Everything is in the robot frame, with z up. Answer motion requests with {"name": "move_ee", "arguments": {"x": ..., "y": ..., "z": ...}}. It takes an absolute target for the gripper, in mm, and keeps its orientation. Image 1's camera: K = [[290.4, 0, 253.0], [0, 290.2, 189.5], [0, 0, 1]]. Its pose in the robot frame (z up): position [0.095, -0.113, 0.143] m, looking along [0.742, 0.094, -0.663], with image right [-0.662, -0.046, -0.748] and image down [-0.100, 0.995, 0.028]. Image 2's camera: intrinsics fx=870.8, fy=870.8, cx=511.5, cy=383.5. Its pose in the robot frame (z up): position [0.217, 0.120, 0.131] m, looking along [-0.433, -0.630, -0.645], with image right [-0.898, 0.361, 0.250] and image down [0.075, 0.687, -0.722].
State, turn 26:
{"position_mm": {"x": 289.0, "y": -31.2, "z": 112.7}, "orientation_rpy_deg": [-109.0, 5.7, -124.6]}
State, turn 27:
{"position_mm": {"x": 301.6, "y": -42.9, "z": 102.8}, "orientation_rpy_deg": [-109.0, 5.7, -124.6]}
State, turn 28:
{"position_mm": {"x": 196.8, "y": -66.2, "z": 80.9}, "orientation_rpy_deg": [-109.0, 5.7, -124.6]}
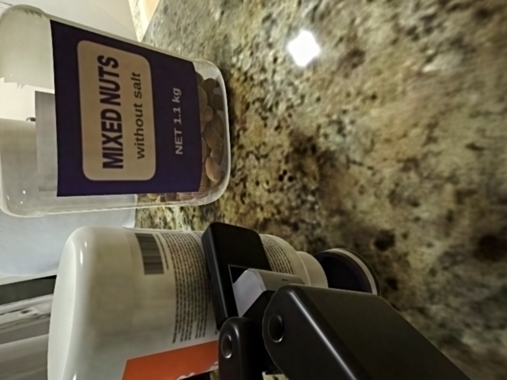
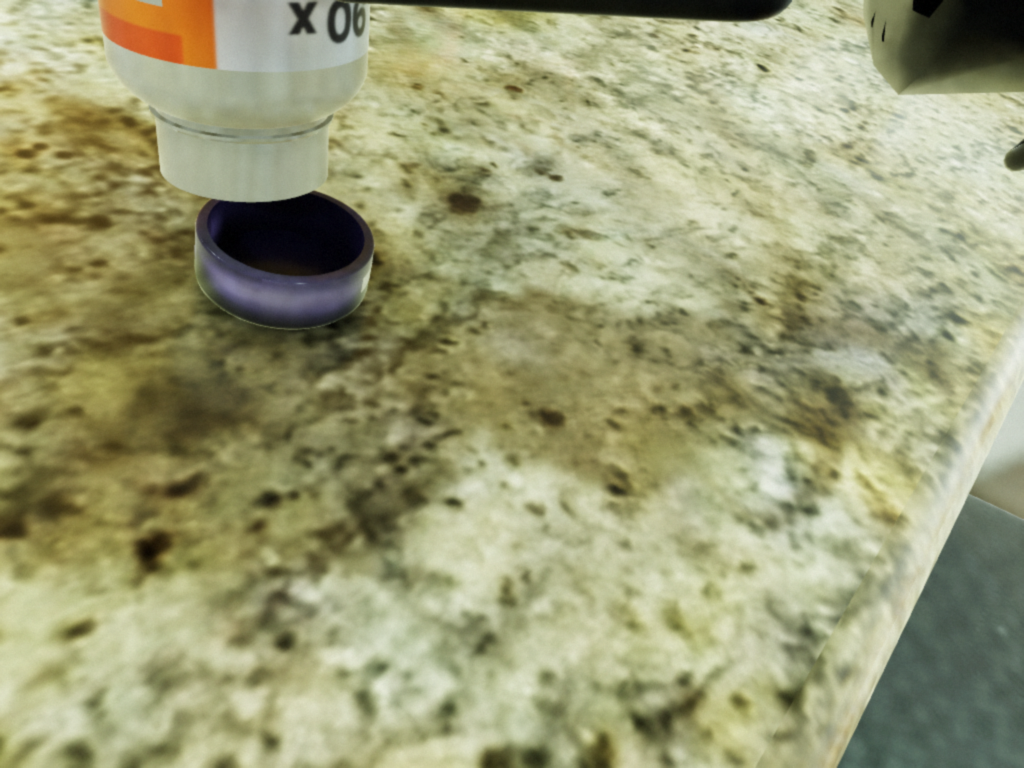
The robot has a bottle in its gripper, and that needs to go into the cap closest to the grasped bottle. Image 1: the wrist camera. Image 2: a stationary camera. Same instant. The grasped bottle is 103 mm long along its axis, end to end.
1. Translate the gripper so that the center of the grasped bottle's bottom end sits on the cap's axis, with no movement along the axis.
{"name": "move_ee", "arguments": {"x": 187.2, "y": -63.6, "z": 80.9}}
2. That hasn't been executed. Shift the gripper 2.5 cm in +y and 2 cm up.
{"name": "move_ee", "arguments": {"x": 196.8, "y": -41.2, "z": 100.9}}
